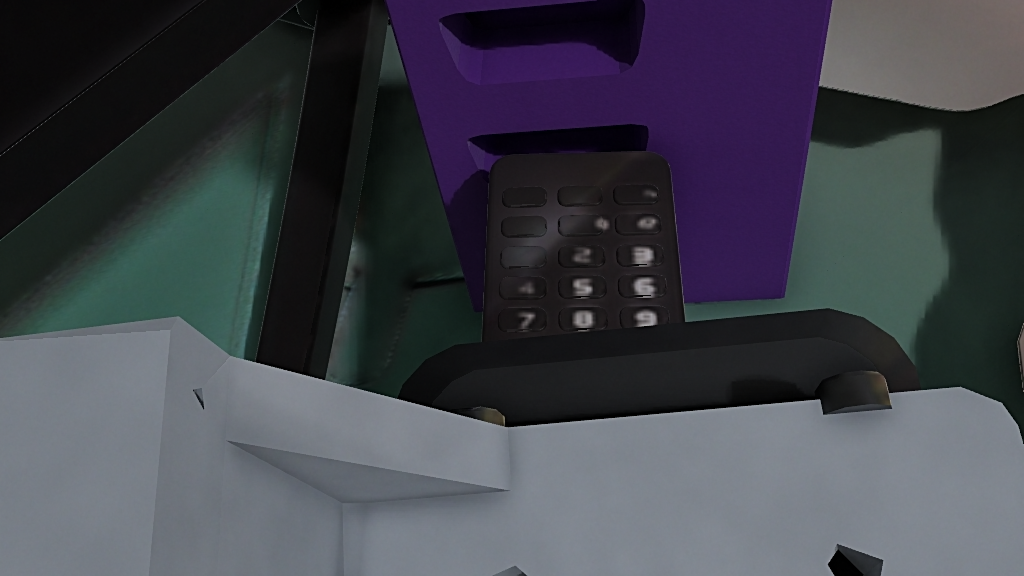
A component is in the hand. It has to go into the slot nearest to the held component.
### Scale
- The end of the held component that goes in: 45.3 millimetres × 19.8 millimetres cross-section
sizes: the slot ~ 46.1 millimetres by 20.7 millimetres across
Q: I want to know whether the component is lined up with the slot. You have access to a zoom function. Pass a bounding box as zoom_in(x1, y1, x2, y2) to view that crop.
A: zoom_in(380, 0, 790, 410)
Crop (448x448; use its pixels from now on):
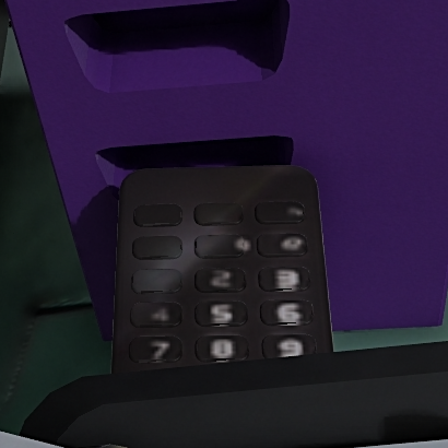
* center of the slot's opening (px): (196, 173)
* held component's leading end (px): (217, 189)
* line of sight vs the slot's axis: 44.4 degrees
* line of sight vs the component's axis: 49.5 degrees
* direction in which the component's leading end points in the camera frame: [0.02, -0.84, 0.55]
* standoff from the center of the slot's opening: 3.4 mm
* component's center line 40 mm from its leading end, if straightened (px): (217, 323)
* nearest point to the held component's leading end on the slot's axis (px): (196, 184)
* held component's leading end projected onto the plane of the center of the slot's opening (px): (217, 179)

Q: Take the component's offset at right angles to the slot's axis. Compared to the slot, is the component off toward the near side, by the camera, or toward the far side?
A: Toward the far side, 1.9 mm.

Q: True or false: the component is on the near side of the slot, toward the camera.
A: False

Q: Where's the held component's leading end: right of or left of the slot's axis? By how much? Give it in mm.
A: right, 5.0 mm

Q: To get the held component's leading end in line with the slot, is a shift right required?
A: no

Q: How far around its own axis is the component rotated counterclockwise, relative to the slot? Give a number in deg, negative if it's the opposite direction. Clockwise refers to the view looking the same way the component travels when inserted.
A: -4.6

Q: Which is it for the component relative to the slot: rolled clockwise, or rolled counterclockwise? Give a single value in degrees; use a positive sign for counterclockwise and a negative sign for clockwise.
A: -4.6

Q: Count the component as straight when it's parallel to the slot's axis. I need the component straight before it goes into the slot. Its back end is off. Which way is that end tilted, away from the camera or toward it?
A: Away from the camera.

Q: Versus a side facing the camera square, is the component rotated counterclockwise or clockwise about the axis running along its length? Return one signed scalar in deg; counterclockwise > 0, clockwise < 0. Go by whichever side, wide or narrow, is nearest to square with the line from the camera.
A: -1.0
